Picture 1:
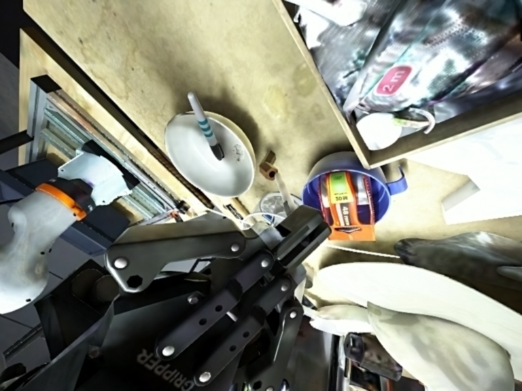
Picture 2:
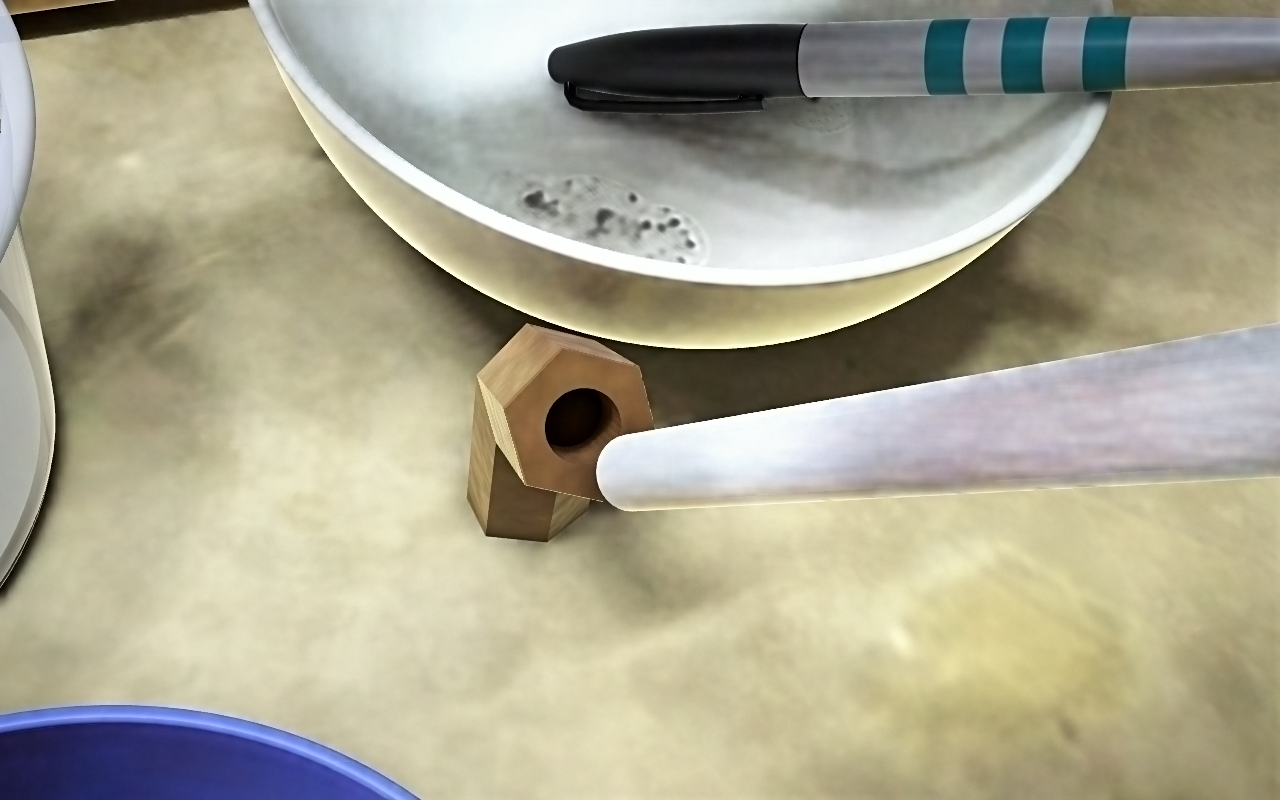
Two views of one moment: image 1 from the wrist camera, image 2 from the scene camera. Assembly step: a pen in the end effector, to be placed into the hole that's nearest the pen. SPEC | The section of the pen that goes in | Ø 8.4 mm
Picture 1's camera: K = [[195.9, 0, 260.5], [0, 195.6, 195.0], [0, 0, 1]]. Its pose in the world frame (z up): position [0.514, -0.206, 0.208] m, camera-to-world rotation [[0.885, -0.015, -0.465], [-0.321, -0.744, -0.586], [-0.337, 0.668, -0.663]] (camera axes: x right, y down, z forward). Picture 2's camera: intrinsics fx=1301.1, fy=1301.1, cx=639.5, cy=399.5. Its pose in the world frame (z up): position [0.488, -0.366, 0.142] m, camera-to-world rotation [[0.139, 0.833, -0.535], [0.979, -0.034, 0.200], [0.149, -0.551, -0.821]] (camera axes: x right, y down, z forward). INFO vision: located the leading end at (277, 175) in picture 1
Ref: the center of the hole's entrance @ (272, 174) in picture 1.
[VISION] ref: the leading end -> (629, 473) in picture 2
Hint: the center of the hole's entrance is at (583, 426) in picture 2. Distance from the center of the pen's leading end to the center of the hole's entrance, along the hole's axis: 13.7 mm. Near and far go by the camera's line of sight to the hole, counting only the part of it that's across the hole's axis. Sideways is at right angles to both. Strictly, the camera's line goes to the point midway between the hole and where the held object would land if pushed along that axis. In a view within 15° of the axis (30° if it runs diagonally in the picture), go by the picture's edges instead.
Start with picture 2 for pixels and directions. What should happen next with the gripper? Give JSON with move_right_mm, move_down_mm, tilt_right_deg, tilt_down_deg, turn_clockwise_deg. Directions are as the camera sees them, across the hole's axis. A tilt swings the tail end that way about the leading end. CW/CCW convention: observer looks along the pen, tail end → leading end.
{"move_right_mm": -2.3, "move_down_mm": -2.7, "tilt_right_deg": -13, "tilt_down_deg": 14, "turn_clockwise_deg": 0}
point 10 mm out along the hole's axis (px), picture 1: (275, 177)
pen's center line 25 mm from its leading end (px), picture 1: (280, 181)
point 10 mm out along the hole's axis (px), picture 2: (601, 443)
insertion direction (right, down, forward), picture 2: [-0.24, -0.16, 0.96]
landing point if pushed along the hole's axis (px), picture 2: (602, 448)
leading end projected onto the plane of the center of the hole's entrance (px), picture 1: (273, 172)
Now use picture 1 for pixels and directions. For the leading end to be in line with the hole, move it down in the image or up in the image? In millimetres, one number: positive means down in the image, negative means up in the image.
3
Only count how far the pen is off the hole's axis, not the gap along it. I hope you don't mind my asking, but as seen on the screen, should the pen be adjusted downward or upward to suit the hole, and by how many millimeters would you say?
Downward, 3 mm
